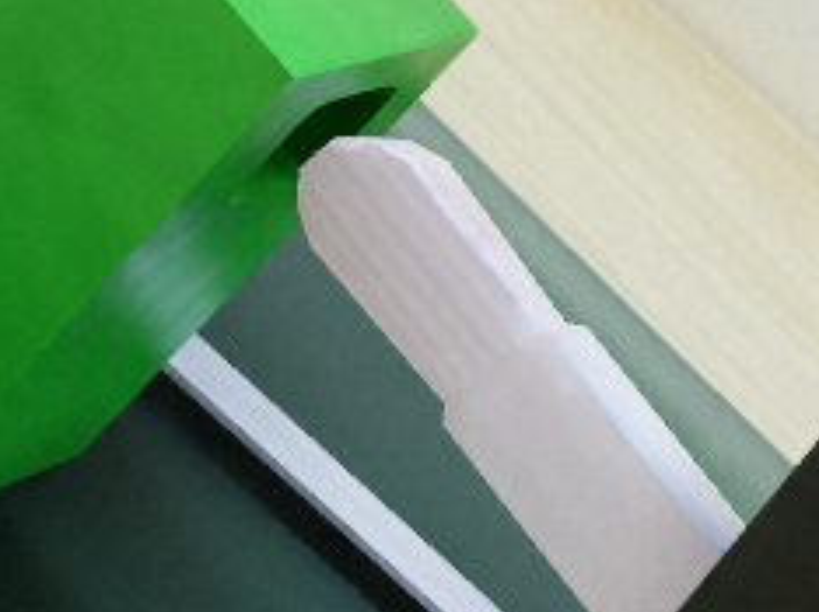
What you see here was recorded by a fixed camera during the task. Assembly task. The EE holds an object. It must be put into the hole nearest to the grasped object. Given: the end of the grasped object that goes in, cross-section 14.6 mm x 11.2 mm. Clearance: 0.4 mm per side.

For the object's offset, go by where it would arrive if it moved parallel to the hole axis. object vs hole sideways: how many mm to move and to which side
1.1 mm, left
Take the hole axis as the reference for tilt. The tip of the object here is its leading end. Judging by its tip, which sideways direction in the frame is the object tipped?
Right
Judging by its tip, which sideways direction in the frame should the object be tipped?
Left
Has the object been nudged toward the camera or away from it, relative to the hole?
Toward it
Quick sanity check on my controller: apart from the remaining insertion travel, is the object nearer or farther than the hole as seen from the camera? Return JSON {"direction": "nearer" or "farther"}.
{"direction": "nearer"}
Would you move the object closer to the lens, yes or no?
No
